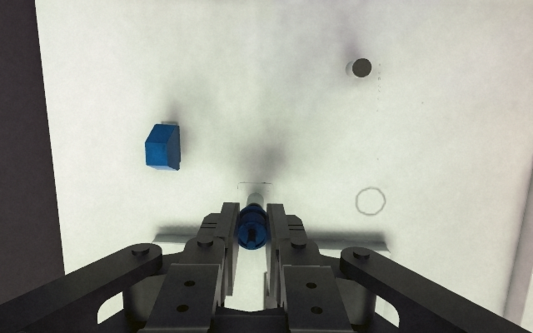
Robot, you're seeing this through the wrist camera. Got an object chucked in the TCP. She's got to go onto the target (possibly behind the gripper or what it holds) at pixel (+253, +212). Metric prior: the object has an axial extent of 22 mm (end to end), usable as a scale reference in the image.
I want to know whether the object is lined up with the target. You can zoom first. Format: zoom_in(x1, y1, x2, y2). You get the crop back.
zoom_in(220, 170, 320, 270)
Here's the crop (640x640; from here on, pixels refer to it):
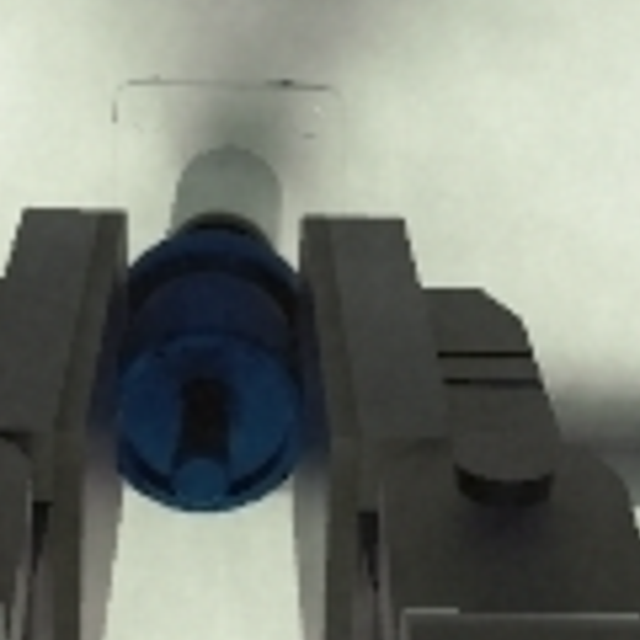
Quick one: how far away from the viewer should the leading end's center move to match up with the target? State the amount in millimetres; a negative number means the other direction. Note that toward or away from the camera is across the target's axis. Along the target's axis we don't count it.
-2.7
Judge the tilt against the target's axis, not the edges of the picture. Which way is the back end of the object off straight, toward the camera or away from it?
Away from the camera, by 3.6°.
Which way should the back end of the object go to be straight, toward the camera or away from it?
Toward the camera, by 3.6°.
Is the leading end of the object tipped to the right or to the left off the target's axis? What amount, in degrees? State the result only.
3.8° left
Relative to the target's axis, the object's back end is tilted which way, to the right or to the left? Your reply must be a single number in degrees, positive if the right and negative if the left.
3.8
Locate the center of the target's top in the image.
(218, 274)
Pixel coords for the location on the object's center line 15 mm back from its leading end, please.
(208, 420)
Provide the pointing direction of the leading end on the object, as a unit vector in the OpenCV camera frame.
[-0.02, -0.30, 0.95]
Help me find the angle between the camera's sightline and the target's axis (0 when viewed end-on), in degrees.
20.7
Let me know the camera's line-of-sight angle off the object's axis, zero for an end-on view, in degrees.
25.7
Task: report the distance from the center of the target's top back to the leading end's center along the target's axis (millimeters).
1.5
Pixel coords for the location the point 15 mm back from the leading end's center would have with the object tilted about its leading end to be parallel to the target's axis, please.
(195, 404)
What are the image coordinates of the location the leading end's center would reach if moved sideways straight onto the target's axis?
(216, 282)
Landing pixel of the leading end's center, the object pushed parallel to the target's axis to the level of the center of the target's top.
(214, 309)
